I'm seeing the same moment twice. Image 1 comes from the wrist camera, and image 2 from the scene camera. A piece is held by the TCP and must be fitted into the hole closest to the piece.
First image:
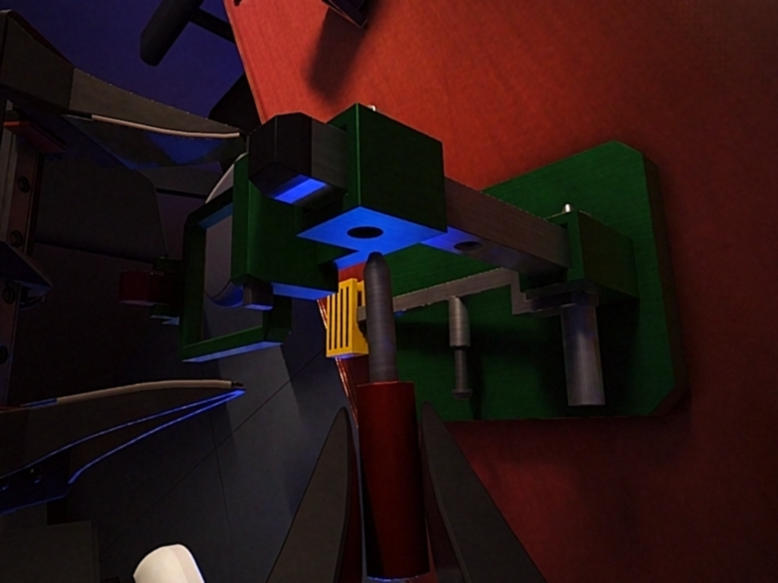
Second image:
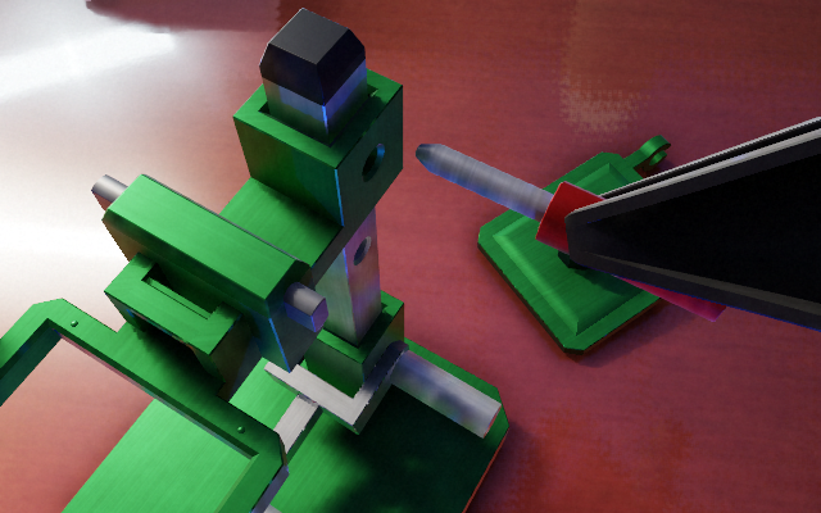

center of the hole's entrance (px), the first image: (365, 231)
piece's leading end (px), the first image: (375, 253)
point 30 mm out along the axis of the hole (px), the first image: (369, 359)
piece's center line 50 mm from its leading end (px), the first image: (392, 490)
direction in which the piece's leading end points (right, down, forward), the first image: [-0.07, -0.97, 0.24]
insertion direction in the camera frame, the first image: [-0.04, -0.97, 0.22]
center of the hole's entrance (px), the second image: (372, 162)
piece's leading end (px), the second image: (417, 149)
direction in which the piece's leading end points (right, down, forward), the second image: [-0.88, -0.43, 0.22]
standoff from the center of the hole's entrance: 7.1 mm
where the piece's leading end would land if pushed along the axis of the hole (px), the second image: (387, 135)
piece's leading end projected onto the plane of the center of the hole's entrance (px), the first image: (374, 222)
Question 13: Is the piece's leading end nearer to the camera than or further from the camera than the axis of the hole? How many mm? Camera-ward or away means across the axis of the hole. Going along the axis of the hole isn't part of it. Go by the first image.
nearer, 6.1 mm
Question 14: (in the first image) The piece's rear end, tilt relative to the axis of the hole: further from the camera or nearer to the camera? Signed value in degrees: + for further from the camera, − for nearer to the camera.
-1.3
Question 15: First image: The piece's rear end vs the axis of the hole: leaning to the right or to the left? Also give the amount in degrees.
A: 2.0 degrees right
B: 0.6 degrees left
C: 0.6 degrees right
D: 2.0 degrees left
A
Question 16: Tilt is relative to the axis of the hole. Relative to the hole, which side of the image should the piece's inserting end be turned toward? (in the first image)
Right
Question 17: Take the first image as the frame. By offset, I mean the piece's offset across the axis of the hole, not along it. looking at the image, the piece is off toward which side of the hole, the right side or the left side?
the right side
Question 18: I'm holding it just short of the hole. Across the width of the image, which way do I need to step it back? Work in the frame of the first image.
To the left.
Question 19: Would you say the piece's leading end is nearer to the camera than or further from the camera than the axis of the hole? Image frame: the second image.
further
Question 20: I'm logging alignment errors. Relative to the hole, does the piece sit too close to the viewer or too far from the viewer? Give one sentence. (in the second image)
It sits too far from the viewer.
